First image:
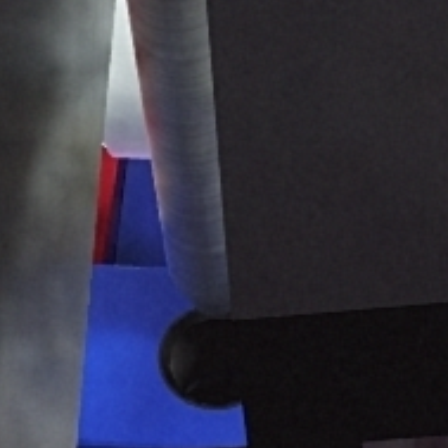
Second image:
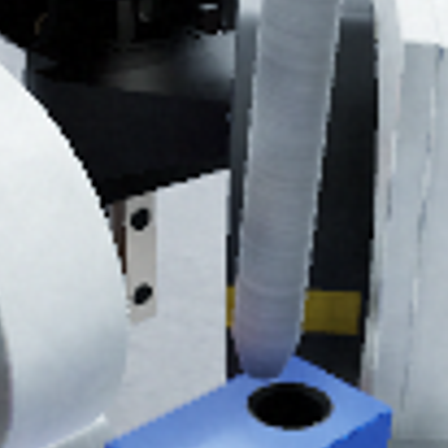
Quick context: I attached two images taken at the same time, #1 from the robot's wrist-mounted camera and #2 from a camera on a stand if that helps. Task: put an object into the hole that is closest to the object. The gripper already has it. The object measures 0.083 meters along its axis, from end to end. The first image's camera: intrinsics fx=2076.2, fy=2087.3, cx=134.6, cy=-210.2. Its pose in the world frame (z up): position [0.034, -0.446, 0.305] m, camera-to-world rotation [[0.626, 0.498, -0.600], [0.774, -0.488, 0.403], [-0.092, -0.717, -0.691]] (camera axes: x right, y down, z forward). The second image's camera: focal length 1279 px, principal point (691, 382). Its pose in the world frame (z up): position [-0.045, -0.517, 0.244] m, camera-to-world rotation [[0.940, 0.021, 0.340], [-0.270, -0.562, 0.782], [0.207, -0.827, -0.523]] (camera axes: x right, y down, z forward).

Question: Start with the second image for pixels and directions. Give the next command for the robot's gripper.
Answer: Swing the object's top 3 deg to the left and 2 deg further from the camera, pivoting on its bottom. Shift the object 3.1 mm to the right and 2.5 mm nearer to the camera. Then guide it straight in.
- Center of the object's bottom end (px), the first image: (215, 293)
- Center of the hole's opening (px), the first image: (217, 356)
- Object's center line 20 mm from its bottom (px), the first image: (199, 156)
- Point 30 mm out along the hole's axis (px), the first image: (189, 125)
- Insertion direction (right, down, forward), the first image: [0.09, 0.72, 0.69]
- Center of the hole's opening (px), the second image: (290, 405)
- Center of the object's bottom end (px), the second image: (262, 371)
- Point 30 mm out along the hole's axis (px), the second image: (303, 156)
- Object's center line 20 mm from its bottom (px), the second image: (279, 213)
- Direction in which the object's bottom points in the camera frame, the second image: [-0.27, 0.80, 0.53]
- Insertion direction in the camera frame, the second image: [-0.21, 0.83, 0.52]
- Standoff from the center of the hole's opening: 2.7 mm
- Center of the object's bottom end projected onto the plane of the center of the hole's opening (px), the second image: (261, 391)
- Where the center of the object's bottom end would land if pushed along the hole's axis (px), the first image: (218, 311)
